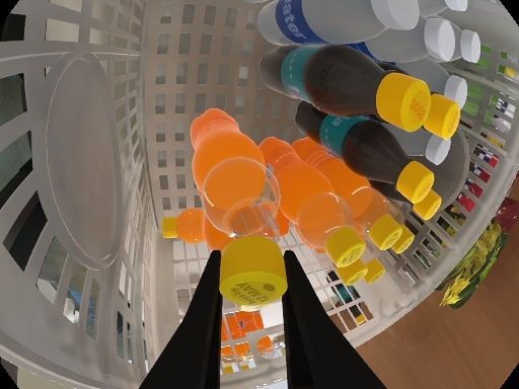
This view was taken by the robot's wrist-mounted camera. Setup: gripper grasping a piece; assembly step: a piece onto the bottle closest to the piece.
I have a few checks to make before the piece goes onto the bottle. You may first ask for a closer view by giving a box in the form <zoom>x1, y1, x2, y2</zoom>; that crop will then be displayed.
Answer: <zoom>200, 200, 310, 310</zoom>
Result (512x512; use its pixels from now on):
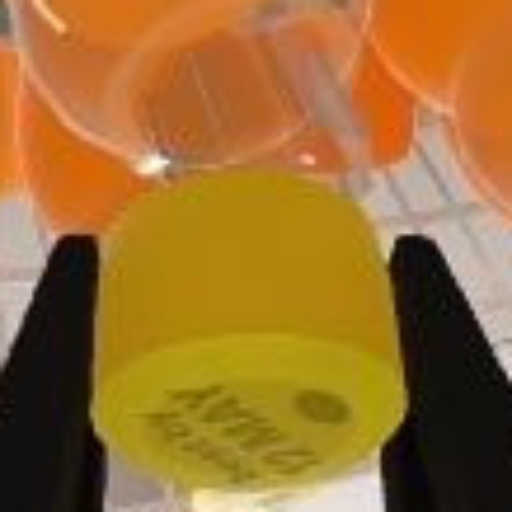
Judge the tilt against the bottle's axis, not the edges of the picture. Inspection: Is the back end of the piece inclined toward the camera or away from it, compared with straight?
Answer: The back end is inclined 5° toward the camera.
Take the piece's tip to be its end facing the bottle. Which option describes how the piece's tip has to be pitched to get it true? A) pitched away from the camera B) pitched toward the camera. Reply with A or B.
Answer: B
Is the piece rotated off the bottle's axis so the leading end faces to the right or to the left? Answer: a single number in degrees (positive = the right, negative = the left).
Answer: 14
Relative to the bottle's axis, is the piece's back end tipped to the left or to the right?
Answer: Left
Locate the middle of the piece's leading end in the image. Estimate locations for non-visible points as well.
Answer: (241, 264)
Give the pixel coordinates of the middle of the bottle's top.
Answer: (277, 193)
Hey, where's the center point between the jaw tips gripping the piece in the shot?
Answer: (244, 264)
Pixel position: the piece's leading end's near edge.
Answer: (202, 172)
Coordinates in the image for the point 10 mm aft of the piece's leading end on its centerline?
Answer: (245, 348)
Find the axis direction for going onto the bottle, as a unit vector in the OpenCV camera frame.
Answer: [-0.31, -0.57, 0.76]
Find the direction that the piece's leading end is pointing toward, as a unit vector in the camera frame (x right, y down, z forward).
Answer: [-0.07, -0.58, 0.82]
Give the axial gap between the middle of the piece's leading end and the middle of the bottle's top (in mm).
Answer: 8 mm
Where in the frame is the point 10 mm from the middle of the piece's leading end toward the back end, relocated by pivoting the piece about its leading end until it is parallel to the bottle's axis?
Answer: (272, 345)
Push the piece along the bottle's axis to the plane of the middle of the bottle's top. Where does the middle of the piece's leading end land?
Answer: (217, 203)
